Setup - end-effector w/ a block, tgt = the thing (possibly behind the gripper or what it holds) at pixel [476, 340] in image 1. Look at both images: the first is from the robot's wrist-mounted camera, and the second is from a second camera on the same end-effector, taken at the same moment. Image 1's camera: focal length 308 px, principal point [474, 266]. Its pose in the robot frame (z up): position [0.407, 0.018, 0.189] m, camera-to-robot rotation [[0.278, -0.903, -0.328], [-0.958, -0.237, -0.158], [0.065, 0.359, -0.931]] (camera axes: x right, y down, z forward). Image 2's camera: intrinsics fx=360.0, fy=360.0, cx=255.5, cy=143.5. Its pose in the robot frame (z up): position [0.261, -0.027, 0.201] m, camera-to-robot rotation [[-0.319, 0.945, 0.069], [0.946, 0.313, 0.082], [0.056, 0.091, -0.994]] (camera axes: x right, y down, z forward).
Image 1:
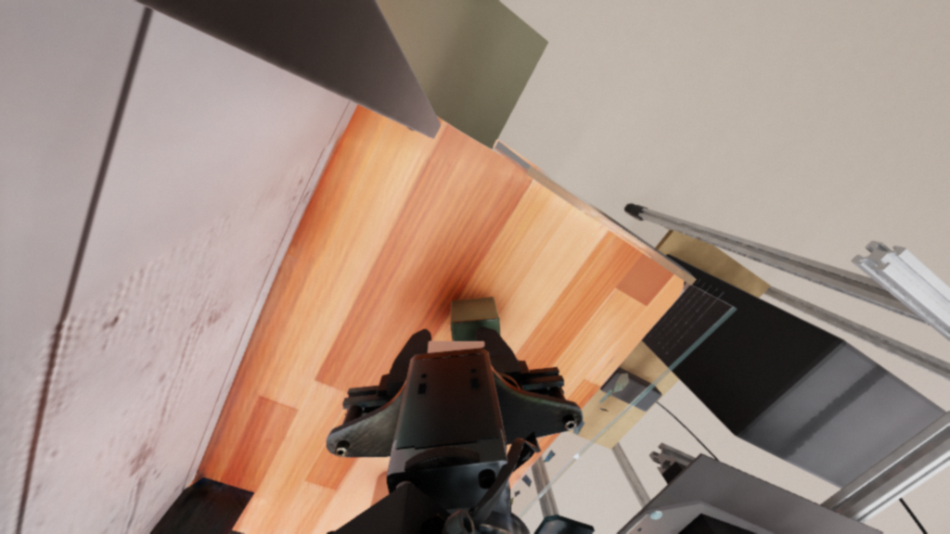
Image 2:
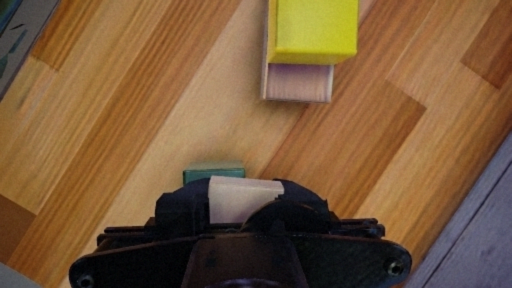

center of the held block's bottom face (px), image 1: [455, 362]
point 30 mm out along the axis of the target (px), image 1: [480, 374]
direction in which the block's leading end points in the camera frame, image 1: [-0.07, -0.37, 0.93]
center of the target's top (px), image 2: [214, 199]
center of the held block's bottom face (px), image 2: [242, 211]
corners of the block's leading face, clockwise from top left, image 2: [211, 174], [280, 180], [273, 247], [205, 241]
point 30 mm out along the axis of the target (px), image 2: [210, 217]
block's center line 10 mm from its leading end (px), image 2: [243, 218]
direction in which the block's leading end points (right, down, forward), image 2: [-0.05, -0.08, 1.00]
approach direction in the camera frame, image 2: [-0.06, -0.09, 0.99]
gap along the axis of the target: 19.6 mm
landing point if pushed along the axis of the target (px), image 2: [242, 200]
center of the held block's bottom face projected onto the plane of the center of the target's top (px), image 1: [455, 341]
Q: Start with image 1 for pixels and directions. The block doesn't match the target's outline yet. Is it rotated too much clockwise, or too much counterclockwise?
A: It's rotated too much clockwise.
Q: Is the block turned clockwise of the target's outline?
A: Yes.
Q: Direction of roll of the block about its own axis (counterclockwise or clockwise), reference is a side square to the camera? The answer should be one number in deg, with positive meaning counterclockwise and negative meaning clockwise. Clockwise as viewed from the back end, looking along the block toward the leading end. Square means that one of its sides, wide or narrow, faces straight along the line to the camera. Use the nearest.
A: -3
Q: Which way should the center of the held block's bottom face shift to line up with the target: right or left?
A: right
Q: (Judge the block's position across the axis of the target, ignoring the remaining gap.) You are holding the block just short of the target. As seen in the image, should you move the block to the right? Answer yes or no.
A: Yes
